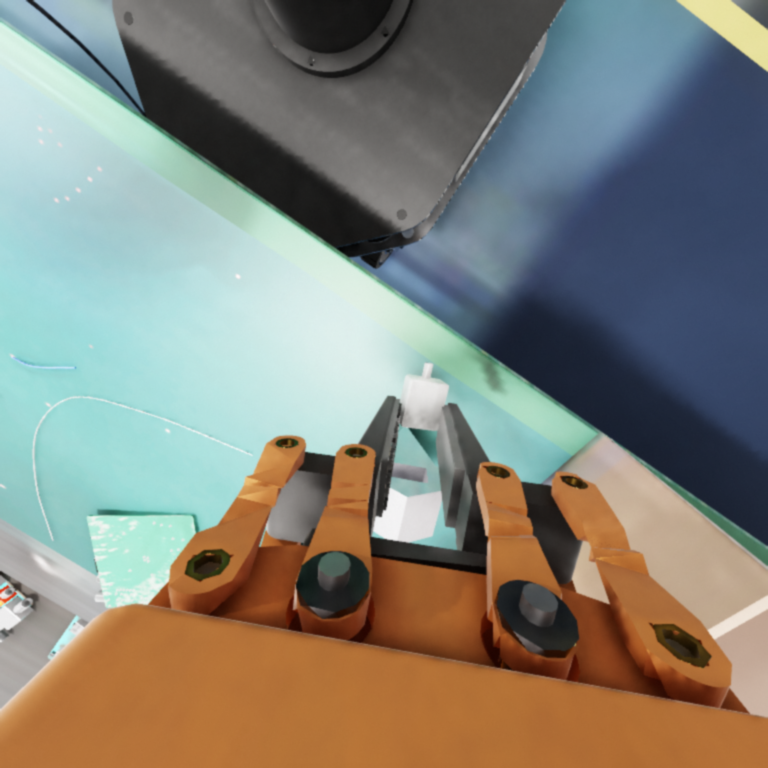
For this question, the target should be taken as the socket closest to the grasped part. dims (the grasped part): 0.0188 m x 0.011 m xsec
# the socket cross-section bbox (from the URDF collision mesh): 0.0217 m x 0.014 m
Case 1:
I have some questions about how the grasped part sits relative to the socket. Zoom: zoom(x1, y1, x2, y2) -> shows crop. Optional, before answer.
zoom(310, 330, 520, 540)
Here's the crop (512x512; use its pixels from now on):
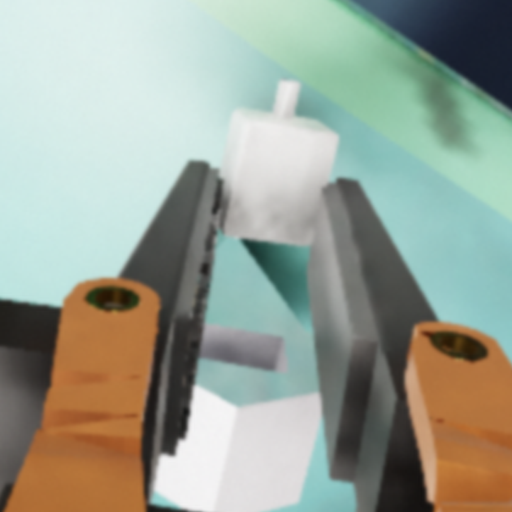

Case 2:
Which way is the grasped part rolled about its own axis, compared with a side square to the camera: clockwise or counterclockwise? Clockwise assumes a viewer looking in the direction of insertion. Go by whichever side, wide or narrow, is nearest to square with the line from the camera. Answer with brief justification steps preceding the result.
Across its leading end, its midline runs from (214, 226) to (304, 238)
Square to the camera, that would run from (213, 221) to (306, 244)
So it's rolled about 20° counterclockwise
Answer: Counterclockwise

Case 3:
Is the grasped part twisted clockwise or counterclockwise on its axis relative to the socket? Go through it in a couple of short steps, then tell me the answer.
Across its leading end, its midline runs from (214, 226) to (304, 238)
Matched to the socket, that would run from (213, 223) to (306, 242)
So it's rolled about 13° counterclockwise
Answer: Counterclockwise

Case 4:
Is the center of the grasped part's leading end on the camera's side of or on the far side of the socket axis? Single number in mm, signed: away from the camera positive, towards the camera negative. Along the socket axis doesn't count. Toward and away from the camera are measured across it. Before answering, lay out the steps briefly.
Leading end at (259, 232), socket at (235, 345)
Gap along the axis ≈ 27.6 mm
Pushed straight in, it lands at (232, 353)
Its miss has a component of 7.7 px towards the camera
Scale that way ≈ 2.57 px/mm
Offset = 7.7 / 2.57 = 3.0 mm
Answer: -3.0

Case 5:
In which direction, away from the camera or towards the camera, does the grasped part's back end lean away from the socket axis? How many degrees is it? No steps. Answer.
5° away

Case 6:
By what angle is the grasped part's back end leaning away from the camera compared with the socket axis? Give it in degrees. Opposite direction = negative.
5

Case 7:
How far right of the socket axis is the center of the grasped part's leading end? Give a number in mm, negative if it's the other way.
-0.2

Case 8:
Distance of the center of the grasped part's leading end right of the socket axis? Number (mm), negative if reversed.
-0.2

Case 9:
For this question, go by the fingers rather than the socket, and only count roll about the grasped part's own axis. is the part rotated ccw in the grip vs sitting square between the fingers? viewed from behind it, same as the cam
yes

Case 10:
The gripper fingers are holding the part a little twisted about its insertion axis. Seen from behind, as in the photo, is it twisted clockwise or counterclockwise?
Counterclockwise

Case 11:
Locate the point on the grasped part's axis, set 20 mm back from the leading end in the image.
(282, 135)

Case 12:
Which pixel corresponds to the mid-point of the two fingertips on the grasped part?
(266, 225)

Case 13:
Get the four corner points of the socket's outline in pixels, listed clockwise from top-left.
(186, 319), (284, 337), (288, 374), (183, 355)

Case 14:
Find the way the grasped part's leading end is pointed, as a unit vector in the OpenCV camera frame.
[-0.20, 0.96, 0.22]

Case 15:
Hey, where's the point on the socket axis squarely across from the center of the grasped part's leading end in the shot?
(262, 227)
